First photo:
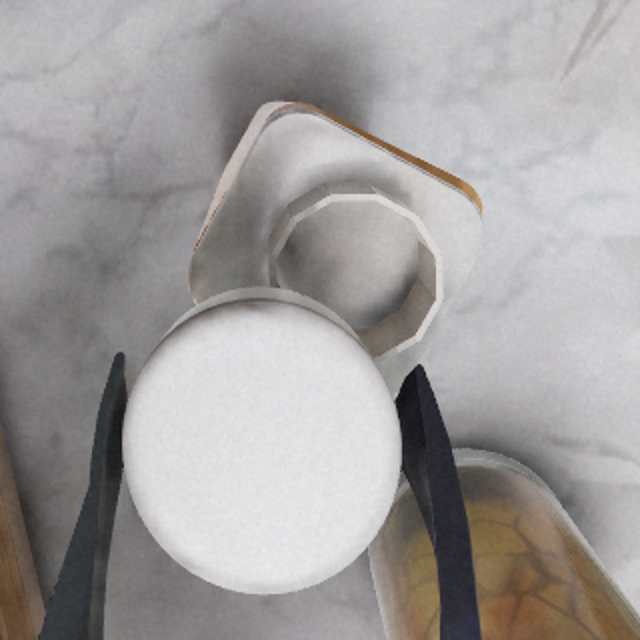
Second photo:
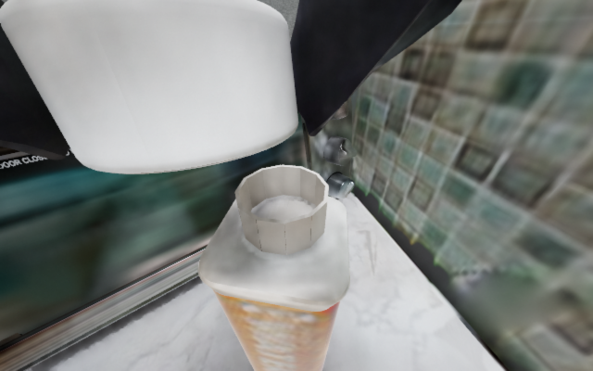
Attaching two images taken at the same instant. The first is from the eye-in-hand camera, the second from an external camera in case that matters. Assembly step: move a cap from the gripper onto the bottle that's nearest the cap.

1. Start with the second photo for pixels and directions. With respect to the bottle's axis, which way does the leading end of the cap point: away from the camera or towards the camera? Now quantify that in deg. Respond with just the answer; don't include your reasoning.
9° towards
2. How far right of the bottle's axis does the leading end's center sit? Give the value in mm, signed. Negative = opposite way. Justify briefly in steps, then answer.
Leading end at (206, 136), bottle at (282, 189)
Gap along the axis ≈ 30.8 mm
Pushed straight on, it lands at (233, 229)
Its miss has a component of 54.4 px left
Scale that way ≈ 2.86 px/mm
Offset = 54.4 / 2.86 = 19.0 mm
Final answer: -19.0
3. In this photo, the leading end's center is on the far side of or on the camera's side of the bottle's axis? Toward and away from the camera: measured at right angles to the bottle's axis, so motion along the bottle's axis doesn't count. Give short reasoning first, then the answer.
The second photo: leading end at (206, 136), bottle at (282, 189)
The first photo: leading end at (261, 411), bottle at (355, 279)
Let g be the gap along the axis, d the offset away from the second photo's camera, and s the offset to the right in the second photo
s ≈ -19.0 mm
In the second photo it looks 13.0 mm out along the axis: 0.79 g + 0.6 d + 0.09 s = 13.0
In the first photo it looks 13.0 mm out along the axis: 0.29 g - 0.82 d + 0.5 s = 13.0
Solving: g = 31.1 mm, d = -16.4 mm
Final answer: camera's side
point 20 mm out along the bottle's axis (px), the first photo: (370, 309)
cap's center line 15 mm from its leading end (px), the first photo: (261, 439)
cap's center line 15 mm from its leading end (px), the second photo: (185, 59)
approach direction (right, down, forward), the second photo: [0.01, 0.80, 0.60]
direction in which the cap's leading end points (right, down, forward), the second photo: [0.07, 0.88, 0.47]
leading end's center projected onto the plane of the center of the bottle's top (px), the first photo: (259, 346)
